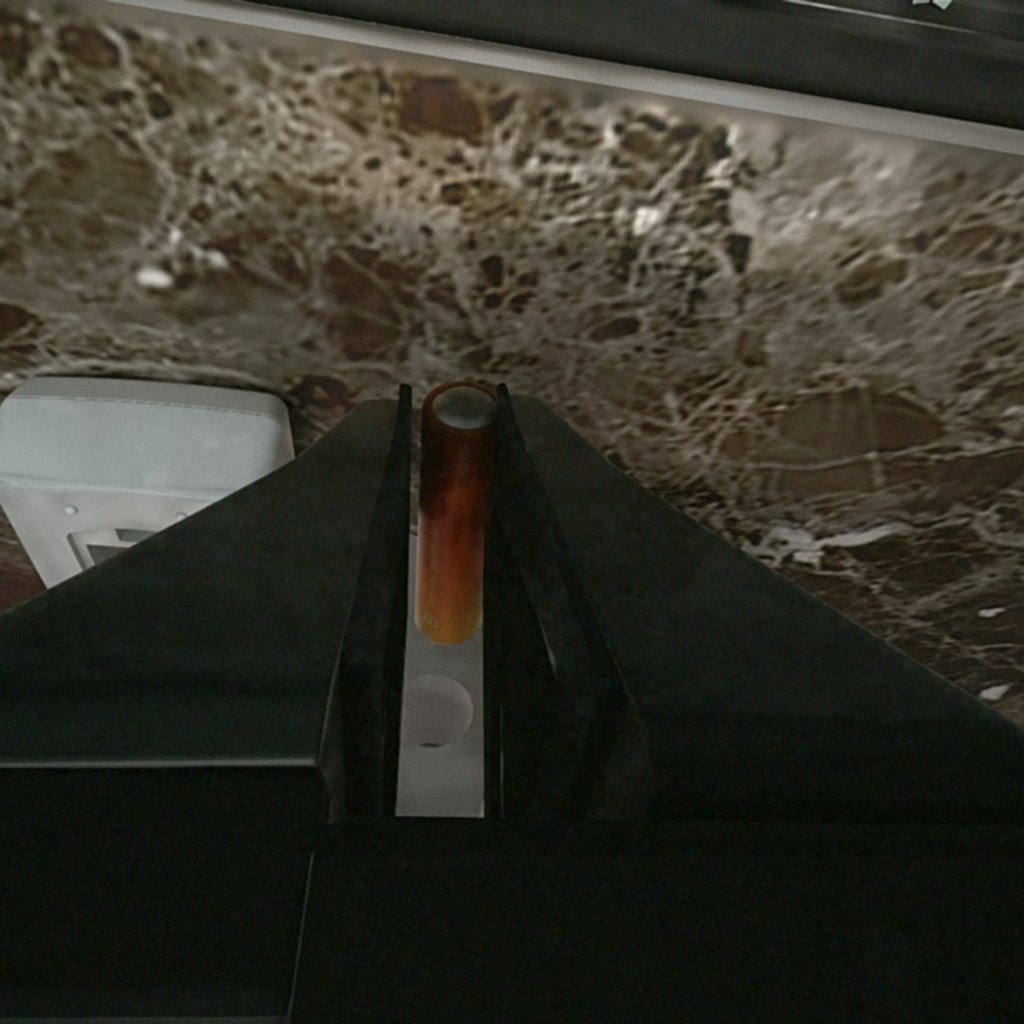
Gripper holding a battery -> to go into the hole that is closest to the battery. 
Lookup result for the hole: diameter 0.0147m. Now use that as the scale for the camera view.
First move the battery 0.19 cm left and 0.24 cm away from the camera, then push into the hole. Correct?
Yes. It's already straight, so go ahead.
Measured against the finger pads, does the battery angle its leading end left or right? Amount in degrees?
0 degrees
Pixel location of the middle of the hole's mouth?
(432, 709)
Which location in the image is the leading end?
(448, 623)
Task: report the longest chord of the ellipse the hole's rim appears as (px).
82 px
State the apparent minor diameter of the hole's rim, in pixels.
72 px
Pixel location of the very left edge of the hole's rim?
(390, 708)
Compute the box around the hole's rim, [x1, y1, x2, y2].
[390, 674, 473, 747]
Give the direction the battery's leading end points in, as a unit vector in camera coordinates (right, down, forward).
[-0.10, 0.68, 0.73]
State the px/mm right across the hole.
5.6
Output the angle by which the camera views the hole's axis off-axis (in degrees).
30 degrees
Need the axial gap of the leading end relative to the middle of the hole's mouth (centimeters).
3.00 cm
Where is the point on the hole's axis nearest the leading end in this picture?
(436, 610)
